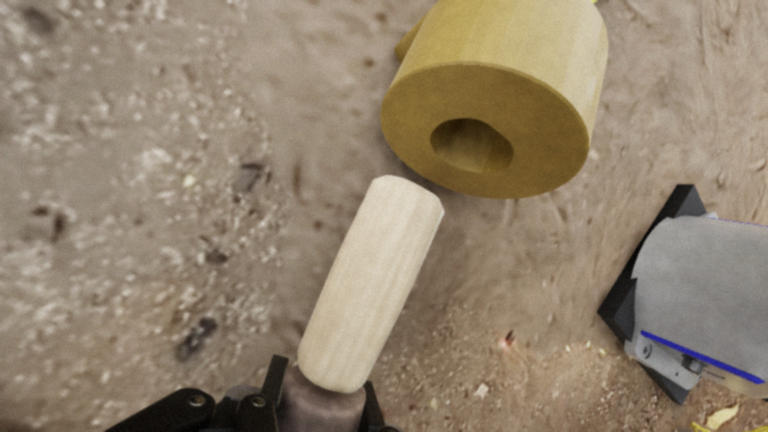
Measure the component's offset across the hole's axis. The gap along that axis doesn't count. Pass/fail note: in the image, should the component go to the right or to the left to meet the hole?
To the right

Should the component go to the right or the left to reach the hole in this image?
The right

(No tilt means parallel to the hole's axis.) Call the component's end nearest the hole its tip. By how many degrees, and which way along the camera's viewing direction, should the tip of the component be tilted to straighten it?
14.0° away from the camera

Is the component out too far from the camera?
Yes

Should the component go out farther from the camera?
No
